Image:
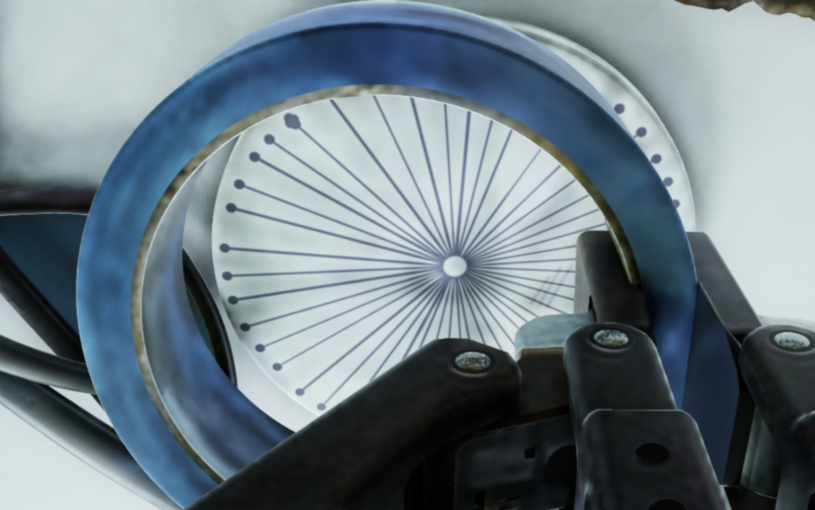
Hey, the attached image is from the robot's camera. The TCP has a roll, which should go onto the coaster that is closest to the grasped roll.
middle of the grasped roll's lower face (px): [397, 278]
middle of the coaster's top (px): [456, 265]
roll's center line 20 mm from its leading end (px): [391, 326]
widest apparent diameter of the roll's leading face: 544 px
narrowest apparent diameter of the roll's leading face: 497 px
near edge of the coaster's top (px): [449, 22]
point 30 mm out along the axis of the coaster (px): [463, 342]
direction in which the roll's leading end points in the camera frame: [-0.01, -0.40, 0.91]
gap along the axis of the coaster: 0.0327 m
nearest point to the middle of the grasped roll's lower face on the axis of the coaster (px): [463, 351]
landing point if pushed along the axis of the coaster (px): [399, 199]
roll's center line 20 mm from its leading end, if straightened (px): [397, 341]

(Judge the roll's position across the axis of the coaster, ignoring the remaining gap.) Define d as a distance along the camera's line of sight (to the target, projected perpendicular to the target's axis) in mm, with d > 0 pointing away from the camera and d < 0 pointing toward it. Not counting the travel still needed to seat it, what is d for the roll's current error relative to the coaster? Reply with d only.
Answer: -16.0

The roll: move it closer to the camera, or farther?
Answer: Farther

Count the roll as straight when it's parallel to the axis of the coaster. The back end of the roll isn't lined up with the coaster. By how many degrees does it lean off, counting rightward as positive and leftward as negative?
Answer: -2°

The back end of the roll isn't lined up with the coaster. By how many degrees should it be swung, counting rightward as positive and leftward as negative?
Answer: +2°

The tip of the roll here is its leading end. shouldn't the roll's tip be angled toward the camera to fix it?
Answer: yes

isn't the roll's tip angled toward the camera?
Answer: no
